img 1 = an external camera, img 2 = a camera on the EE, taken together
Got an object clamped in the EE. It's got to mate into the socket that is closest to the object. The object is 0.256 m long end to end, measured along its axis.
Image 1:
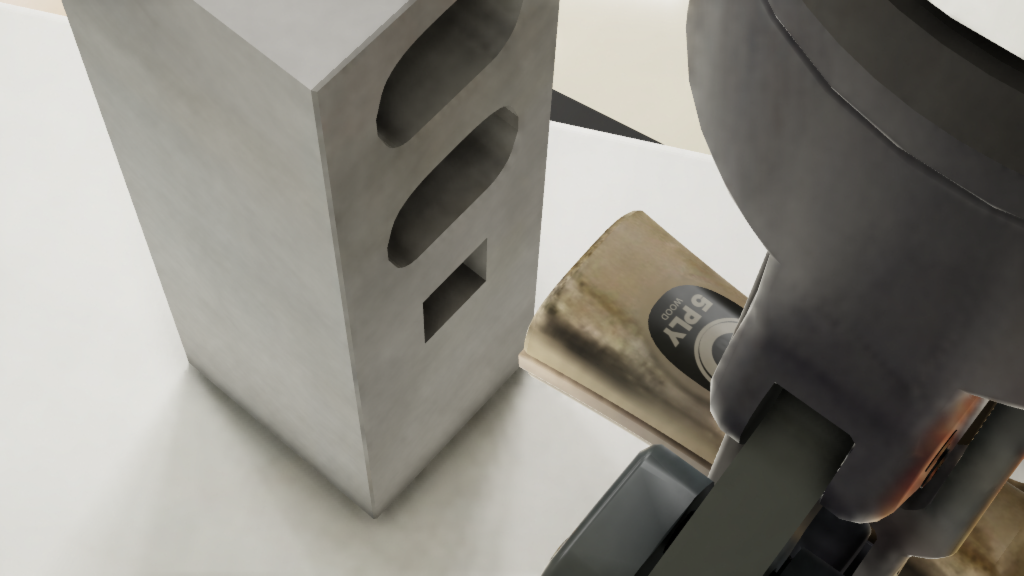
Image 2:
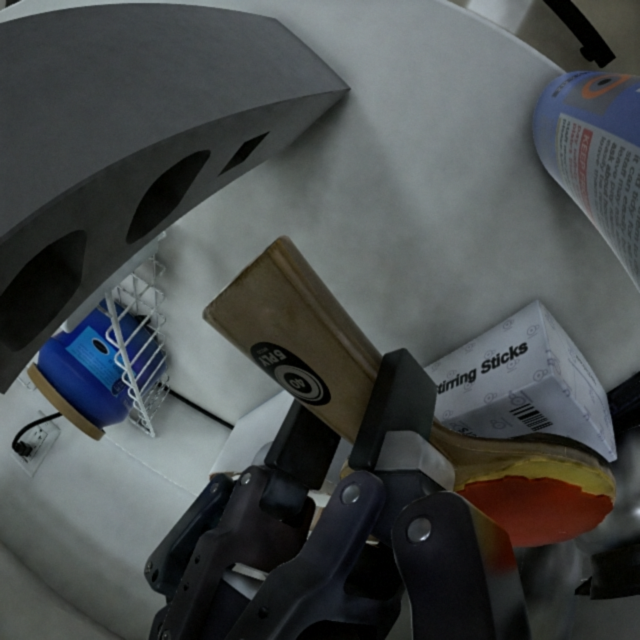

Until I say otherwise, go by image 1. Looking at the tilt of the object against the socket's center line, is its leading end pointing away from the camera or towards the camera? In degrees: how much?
3 degrees away

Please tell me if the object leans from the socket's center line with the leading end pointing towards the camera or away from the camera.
Away

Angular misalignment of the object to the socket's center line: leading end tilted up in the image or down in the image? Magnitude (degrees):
1 degree down

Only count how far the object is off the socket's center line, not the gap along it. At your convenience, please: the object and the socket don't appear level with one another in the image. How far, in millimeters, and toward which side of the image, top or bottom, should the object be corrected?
Toward the top, 0.6 mm
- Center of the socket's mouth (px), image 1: (454, 187)
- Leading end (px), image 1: (578, 287)
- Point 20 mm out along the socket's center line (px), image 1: (542, 254)
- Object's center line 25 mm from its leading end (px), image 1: (696, 372)
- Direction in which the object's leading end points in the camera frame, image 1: [-0.76, -0.56, 0.33]
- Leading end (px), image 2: (237, 273)
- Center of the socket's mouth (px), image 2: (165, 198)
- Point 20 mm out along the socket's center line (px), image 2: (216, 249)
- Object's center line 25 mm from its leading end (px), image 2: (298, 338)
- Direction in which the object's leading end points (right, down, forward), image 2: [-0.64, -0.71, -0.31]
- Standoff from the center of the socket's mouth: 28.7 mm
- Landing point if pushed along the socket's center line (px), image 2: (164, 200)
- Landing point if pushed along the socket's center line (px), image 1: (451, 189)
